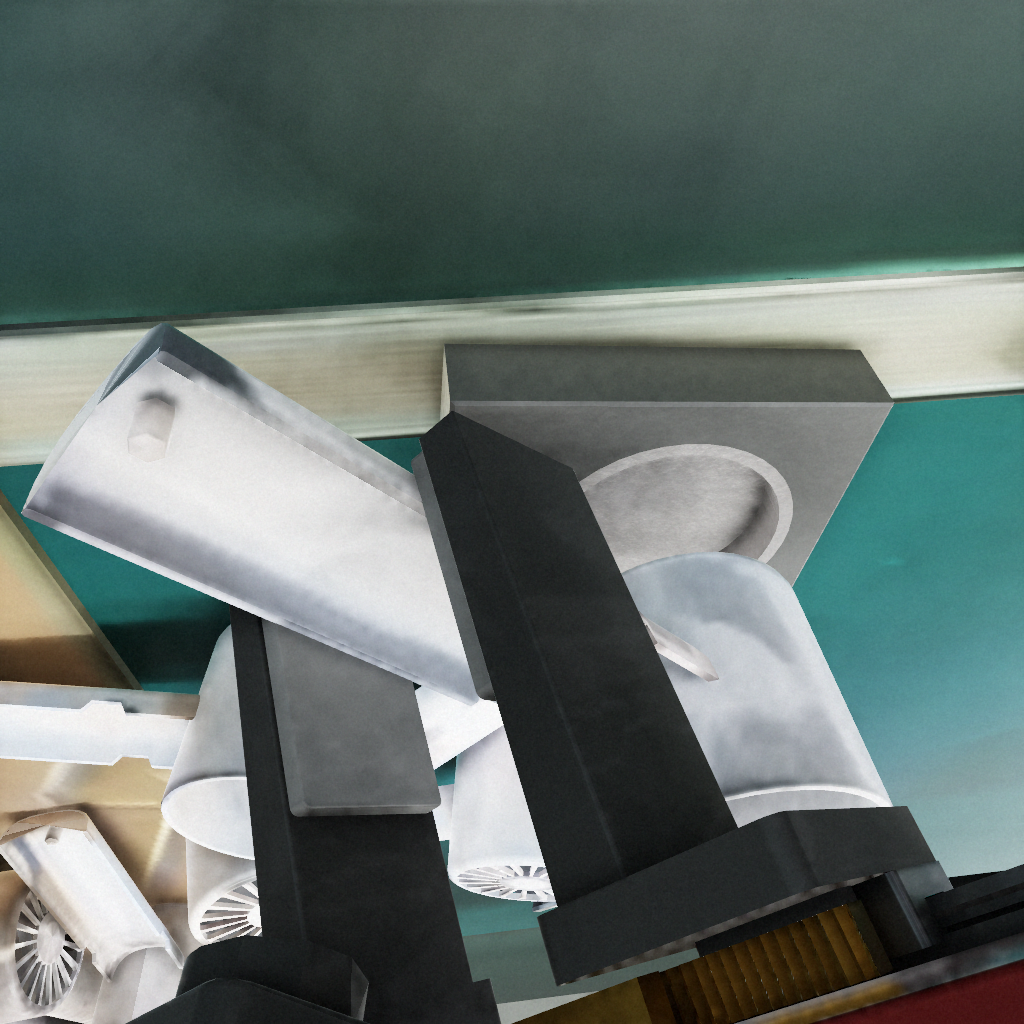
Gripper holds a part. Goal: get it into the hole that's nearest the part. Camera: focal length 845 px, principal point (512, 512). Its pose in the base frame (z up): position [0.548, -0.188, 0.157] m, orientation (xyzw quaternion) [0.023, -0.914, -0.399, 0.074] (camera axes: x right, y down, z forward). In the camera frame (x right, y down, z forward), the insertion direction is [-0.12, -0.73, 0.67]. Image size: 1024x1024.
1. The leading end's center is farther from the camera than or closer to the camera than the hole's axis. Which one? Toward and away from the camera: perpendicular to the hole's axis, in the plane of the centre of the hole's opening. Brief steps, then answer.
Leading end at (674, 626), hole at (663, 540)
Gap along the axis ≈ 28.1 mm
Pushed straight in, it lands at (647, 535)
Its miss has a component of 8.8 px closer to the camera
Scale that way ≈ 2.42 px/mm
Offset = 8.8 / 2.42 = 3.6 mm
Answer: closer
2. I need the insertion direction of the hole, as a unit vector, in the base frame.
[0.00, 0.00, -1.00]
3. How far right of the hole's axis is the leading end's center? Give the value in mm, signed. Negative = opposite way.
-3.4
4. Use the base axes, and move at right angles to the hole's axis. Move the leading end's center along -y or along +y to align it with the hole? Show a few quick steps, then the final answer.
Move right ≈ 3.4 mm, along [-0.92, -0.40, 0.00]
Move farther from the camera ≈ 3.6 mm, along [-0.40, 0.92, 0.00]
y: 3.4 × -0.4 + 3.6 × 0.92 = 2.0 mm
Answer: +y
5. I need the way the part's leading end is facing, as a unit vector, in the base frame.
[0.00, 0.01, -1.00]
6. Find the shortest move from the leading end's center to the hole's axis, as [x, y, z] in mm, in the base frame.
[-4.5, 2.0, 0.0]
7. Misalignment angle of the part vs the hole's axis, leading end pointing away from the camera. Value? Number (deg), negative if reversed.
1
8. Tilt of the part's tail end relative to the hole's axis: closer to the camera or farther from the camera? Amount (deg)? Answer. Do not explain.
1° closer
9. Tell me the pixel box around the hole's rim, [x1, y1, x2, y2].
[547, 455, 779, 609]
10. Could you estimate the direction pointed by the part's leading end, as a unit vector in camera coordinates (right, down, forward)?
[-0.12, -0.72, 0.68]
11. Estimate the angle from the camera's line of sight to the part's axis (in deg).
57
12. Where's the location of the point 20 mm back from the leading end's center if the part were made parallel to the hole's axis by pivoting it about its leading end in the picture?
(697, 701)
